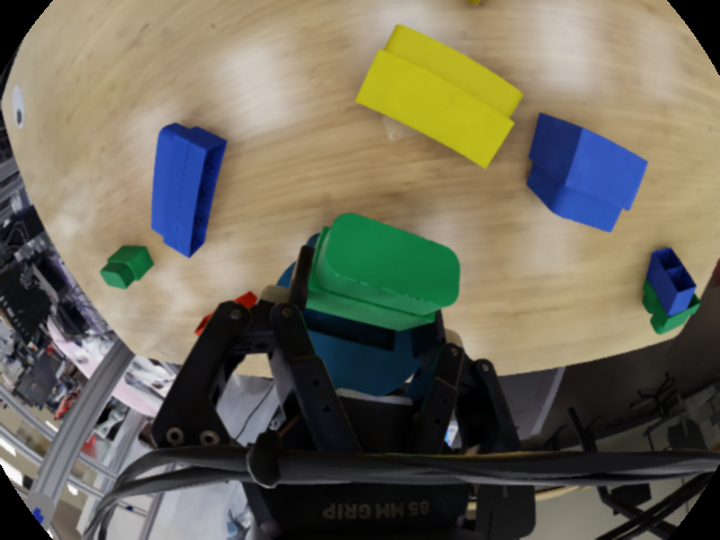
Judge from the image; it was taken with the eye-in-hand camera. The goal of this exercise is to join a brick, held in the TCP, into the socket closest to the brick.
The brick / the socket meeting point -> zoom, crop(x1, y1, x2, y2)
crop(250, 190, 450, 390)
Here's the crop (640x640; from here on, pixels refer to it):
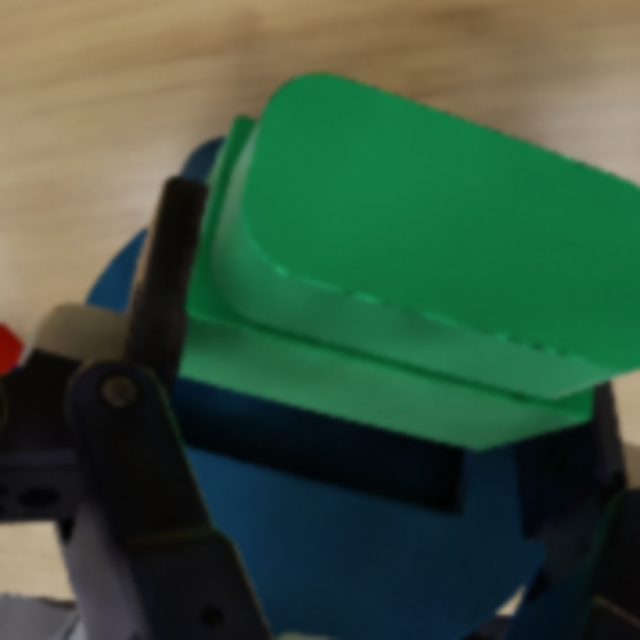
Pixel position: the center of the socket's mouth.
(325, 401)
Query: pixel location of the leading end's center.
(340, 331)
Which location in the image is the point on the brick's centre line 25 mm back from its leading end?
(389, 294)
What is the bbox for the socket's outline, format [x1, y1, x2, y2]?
[149, 289, 490, 516]
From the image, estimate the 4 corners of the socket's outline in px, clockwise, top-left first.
(197, 289), (490, 365), (462, 516), (149, 436)
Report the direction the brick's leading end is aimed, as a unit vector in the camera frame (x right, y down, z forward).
[-0.32, 0.31, 0.90]
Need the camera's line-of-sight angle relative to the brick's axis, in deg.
23
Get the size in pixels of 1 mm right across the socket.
4.8
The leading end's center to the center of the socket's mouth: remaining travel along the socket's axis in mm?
Hard to tell from this far: about 17 to 37 mm. A closer look would help.
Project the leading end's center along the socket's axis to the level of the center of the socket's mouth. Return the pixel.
(327, 376)
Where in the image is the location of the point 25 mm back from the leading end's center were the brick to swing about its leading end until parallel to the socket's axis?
(357, 274)
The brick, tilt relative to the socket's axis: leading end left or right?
left
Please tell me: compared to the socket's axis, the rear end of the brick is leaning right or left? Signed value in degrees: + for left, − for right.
-13
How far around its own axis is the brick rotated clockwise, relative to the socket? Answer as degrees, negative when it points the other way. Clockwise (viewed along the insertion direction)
-4
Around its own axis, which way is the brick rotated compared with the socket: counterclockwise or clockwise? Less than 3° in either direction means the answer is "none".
counterclockwise
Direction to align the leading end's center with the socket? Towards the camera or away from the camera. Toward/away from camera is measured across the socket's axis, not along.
towards
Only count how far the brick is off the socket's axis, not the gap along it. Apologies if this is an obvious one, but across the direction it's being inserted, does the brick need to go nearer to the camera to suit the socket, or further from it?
nearer
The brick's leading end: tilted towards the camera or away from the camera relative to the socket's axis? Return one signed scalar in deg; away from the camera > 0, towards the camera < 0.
3
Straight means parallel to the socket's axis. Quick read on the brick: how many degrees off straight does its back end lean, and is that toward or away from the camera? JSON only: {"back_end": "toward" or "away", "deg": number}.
{"back_end": "toward", "deg": 3}
